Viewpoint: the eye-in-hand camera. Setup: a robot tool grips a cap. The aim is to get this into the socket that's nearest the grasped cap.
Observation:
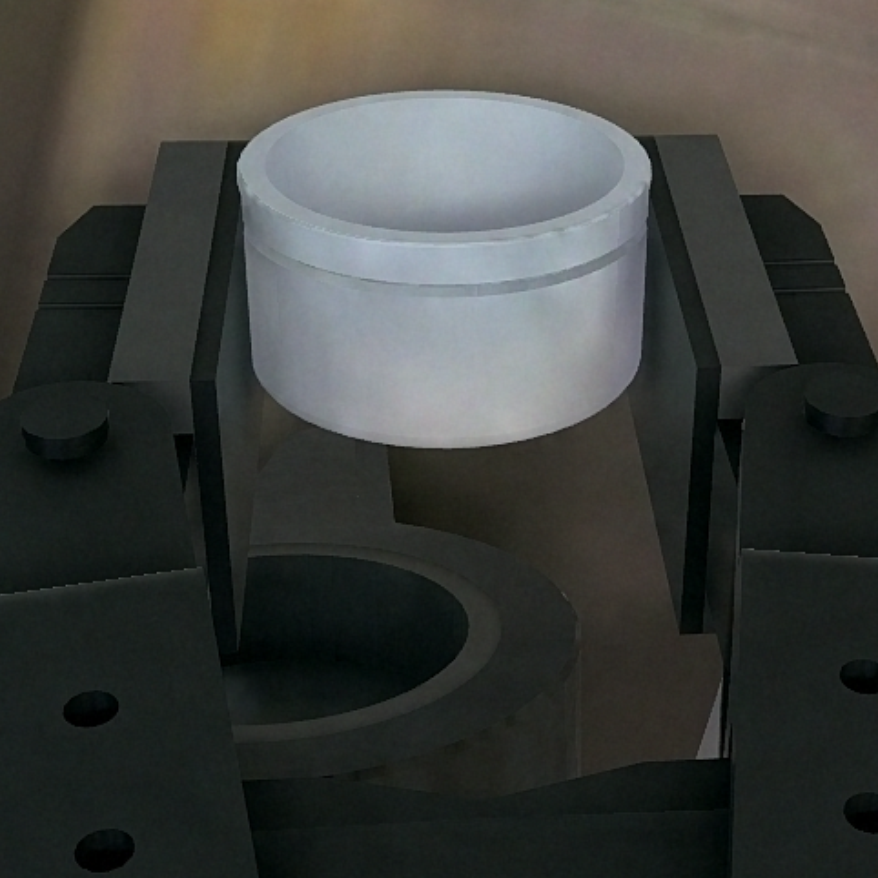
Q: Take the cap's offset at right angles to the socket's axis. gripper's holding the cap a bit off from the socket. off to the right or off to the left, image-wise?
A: to the right
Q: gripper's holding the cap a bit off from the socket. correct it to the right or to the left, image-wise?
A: to the left
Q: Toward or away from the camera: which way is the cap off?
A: Away from the camera
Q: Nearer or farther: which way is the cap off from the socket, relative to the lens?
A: Farther
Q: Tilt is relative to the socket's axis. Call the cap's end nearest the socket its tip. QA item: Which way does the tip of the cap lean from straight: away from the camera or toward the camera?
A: The tip leans 9.9° away from the camera.
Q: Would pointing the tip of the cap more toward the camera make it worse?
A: No
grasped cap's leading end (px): [447, 359]
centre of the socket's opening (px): [270, 632]
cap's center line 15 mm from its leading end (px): [446, 180]
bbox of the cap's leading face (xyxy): [251, 276, 640, 456]
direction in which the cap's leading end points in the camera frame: [-0.03, 0.89, 0.46]
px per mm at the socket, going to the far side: 5.4
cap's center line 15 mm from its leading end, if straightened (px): [443, 170]
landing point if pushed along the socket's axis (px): [453, 612]
